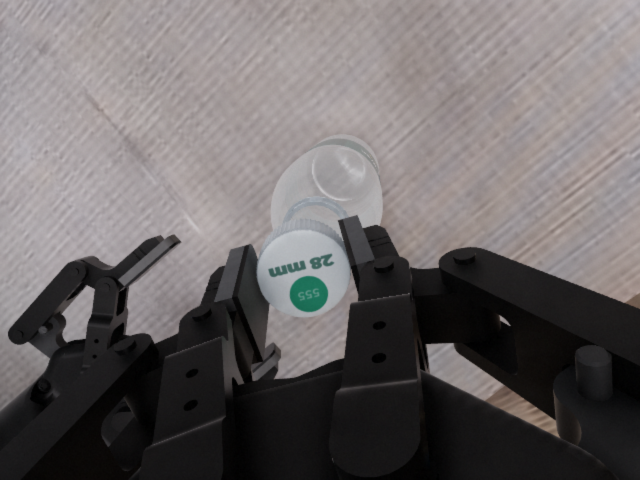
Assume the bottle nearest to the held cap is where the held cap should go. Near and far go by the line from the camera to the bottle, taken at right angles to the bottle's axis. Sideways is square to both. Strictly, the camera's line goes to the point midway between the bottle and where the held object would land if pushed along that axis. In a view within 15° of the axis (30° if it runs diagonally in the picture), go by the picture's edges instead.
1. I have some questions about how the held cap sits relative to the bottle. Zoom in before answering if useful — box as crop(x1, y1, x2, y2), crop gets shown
crop(230, 170, 410, 350)
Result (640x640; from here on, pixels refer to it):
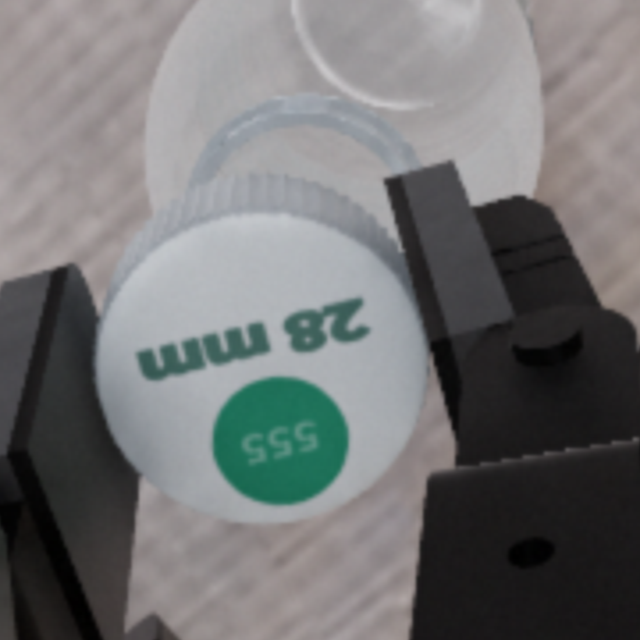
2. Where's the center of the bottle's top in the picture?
(293, 256)
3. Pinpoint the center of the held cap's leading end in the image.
(263, 327)
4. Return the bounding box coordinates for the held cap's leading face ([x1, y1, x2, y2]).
[104, 171, 421, 475]
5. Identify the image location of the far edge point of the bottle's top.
(247, 351)
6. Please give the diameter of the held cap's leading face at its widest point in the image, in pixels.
318
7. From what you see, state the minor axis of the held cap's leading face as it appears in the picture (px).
303
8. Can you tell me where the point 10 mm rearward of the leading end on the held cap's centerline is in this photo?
(261, 358)
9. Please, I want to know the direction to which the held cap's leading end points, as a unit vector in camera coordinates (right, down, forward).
[-0.01, -0.24, 0.97]
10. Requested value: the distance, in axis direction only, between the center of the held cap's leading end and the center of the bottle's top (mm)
34
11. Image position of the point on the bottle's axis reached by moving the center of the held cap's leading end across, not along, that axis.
(251, 344)
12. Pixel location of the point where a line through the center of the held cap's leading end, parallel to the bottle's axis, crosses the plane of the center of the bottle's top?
(304, 241)
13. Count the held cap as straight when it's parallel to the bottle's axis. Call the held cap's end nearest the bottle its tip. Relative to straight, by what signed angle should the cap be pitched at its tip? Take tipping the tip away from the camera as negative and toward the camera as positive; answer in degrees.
+3°
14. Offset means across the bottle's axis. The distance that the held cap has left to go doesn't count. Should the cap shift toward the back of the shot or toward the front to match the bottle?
Toward the back
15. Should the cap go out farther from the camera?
Yes
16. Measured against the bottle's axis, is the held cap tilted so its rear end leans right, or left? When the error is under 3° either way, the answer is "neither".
right
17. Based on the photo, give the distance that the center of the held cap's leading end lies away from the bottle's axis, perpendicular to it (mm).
2
